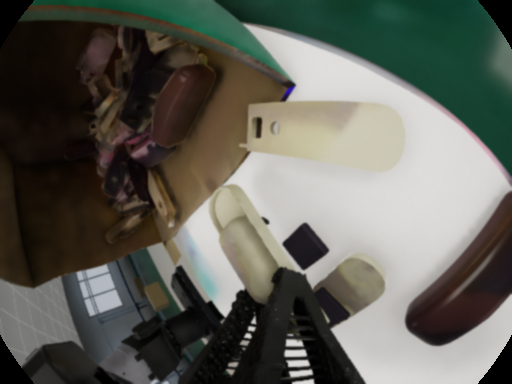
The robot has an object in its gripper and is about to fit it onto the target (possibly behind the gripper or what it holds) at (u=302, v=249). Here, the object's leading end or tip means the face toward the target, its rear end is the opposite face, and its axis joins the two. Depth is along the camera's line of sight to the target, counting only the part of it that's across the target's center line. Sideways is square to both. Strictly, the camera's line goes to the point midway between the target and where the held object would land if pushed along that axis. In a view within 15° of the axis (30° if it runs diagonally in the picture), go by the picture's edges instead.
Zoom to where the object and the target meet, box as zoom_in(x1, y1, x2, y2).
zoom_in(170, 124, 430, 384)
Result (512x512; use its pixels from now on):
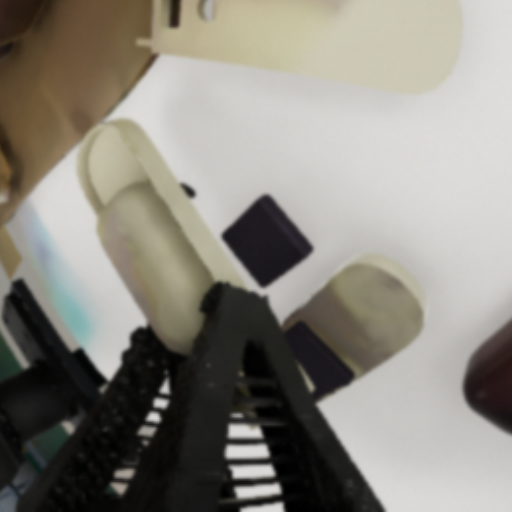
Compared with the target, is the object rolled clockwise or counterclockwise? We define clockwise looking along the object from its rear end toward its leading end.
Clockwise
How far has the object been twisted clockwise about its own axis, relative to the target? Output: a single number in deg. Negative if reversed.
7.3
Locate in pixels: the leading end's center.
[193, 278]
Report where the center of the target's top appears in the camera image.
[260, 246]
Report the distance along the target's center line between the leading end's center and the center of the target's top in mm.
33.3 mm
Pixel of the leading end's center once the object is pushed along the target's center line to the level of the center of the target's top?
[253, 236]
